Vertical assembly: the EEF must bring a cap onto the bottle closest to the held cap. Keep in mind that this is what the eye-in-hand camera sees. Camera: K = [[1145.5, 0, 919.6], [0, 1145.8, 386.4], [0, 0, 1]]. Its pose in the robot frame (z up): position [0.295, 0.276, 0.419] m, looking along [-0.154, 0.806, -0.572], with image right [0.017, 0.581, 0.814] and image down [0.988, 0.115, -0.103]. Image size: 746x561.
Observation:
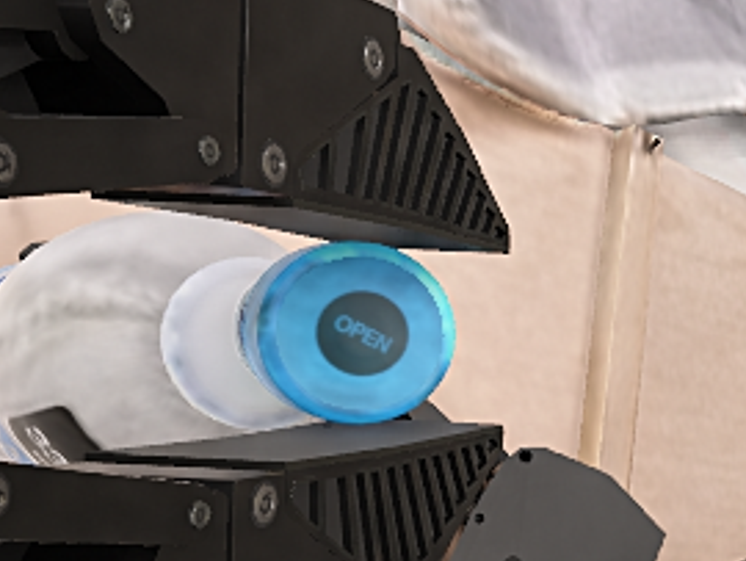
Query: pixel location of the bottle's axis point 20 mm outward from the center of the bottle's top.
(358, 318)
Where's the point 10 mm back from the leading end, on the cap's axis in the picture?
(354, 332)
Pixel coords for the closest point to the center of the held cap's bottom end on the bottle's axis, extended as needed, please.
(346, 321)
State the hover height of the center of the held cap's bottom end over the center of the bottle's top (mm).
15.9
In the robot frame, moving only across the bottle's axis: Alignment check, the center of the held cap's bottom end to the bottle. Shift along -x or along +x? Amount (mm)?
1.8 mm -x
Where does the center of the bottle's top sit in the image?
(300, 333)
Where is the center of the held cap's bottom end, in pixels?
(342, 330)
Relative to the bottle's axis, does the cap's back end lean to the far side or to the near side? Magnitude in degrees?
20 degrees to the near side
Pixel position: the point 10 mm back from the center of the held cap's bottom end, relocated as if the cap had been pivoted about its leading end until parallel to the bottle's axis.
(372, 323)
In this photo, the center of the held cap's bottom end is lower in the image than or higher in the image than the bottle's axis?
Lower
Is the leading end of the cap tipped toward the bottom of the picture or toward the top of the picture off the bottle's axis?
Up
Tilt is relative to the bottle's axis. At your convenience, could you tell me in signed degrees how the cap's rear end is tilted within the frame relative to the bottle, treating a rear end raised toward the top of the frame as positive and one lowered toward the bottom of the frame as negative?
-4°
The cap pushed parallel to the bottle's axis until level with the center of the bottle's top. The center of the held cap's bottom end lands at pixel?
(296, 342)
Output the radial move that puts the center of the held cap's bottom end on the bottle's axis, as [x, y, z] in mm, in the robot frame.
[-1.8, 0.6, 0.0]
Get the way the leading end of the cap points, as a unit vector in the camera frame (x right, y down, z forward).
[-0.60, -0.06, 0.79]
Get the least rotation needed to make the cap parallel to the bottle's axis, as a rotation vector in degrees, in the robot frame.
[-16, -11, 0]
